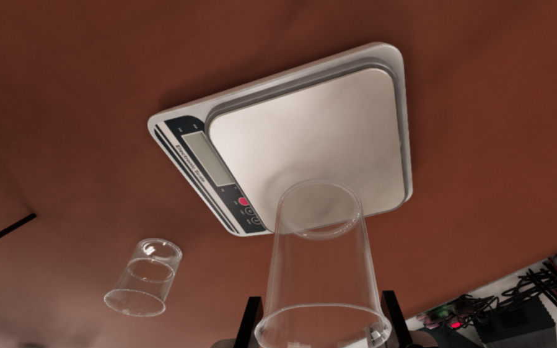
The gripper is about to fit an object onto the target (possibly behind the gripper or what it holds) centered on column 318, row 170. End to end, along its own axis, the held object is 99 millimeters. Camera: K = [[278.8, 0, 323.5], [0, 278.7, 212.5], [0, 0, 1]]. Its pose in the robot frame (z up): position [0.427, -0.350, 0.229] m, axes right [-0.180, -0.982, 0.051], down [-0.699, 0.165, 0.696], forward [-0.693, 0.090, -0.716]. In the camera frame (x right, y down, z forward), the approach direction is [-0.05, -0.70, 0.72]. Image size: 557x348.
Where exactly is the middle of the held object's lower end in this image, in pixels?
[319, 209]

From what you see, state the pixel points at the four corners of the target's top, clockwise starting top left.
[197, 121], [393, 59], [407, 206], [272, 237]

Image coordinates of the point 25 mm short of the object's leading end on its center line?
[320, 233]

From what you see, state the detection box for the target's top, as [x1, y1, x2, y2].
[197, 59, 407, 237]

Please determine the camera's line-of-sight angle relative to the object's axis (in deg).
44

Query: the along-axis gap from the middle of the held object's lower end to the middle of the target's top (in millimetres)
30.1

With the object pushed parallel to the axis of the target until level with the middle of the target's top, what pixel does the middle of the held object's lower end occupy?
[318, 185]

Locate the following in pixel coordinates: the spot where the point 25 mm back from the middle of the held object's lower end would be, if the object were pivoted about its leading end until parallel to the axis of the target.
[321, 233]

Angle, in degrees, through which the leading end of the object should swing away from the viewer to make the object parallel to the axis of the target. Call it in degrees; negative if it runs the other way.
1

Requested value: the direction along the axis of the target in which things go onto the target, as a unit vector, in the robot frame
[0.00, 0.00, -1.00]

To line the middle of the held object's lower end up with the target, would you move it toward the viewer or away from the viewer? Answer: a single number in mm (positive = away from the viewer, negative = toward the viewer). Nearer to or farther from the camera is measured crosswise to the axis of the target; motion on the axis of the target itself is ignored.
-16.4

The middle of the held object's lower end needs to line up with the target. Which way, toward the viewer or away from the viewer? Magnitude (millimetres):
16.4 mm toward

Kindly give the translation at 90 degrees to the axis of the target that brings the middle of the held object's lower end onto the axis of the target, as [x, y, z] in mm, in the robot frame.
[16.1, -3.1, 0.0]

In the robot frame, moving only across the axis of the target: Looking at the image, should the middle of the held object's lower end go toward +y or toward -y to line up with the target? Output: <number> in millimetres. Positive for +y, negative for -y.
-3.1
